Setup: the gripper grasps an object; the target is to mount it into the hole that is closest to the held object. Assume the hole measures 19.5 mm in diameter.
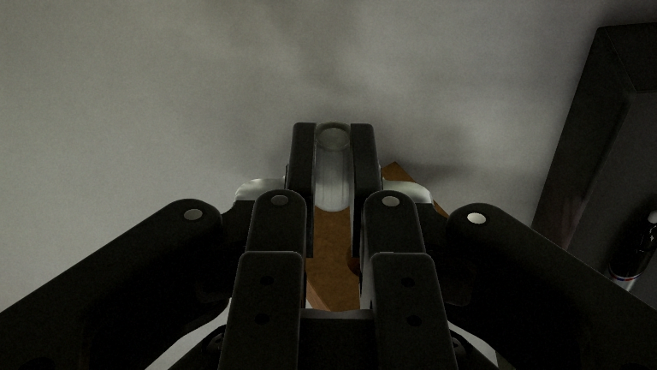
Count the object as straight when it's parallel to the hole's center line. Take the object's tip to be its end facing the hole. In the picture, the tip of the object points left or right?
left
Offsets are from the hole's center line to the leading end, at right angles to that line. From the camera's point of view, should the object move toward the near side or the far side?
Toward the near side.
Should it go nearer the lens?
Yes
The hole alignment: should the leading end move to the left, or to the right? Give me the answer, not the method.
right
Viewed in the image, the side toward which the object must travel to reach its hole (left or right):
Right
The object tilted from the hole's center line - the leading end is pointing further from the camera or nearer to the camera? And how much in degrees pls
0°
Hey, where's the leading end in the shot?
(332, 195)
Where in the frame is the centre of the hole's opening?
(372, 256)
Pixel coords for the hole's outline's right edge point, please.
(398, 253)
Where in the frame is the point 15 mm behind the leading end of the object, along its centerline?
(333, 164)
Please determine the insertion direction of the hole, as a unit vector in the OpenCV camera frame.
[0.11, 0.64, 0.76]
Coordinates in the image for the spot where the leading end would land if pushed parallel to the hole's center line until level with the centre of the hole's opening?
(341, 247)
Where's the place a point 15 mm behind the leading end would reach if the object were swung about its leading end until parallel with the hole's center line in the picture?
(327, 165)
